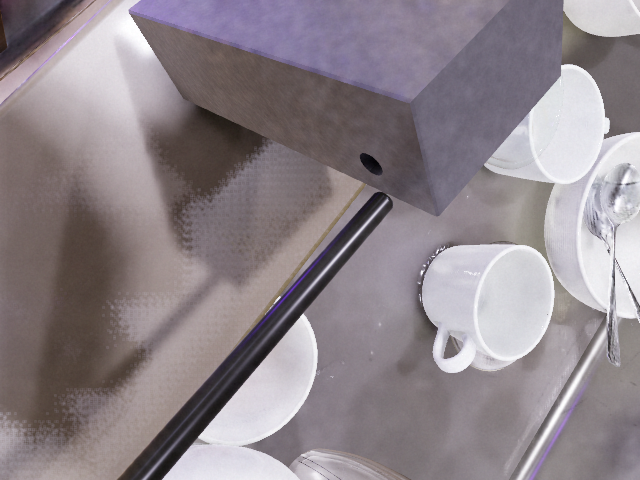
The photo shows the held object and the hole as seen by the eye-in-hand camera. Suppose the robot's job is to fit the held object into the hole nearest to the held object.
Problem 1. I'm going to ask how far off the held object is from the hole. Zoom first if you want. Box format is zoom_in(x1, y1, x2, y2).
zoom_in(270, 120, 480, 330)
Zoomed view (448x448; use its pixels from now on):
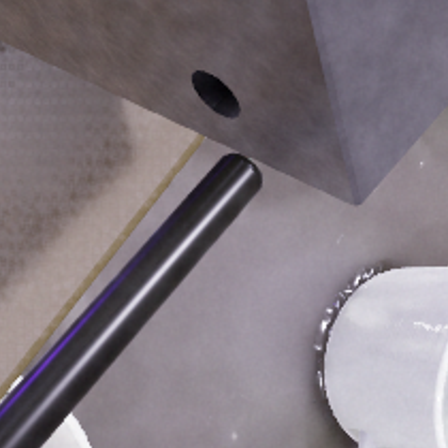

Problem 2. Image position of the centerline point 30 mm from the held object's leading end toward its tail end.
(27, 417)

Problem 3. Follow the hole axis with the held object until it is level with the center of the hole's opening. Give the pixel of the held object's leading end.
(267, 144)

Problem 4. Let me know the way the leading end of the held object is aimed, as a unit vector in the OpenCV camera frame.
[0.64, -0.72, 0.26]

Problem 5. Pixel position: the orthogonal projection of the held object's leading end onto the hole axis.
(195, 116)

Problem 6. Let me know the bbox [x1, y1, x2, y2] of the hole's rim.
[191, 70, 240, 118]

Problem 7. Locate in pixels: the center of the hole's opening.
(215, 94)

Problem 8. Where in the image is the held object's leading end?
(247, 165)

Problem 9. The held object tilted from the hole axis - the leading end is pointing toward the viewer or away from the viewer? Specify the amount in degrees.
toward, 1°

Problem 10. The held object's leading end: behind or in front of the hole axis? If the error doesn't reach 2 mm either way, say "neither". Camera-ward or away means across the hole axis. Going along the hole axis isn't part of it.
neither

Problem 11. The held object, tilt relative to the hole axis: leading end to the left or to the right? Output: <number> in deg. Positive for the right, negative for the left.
-1
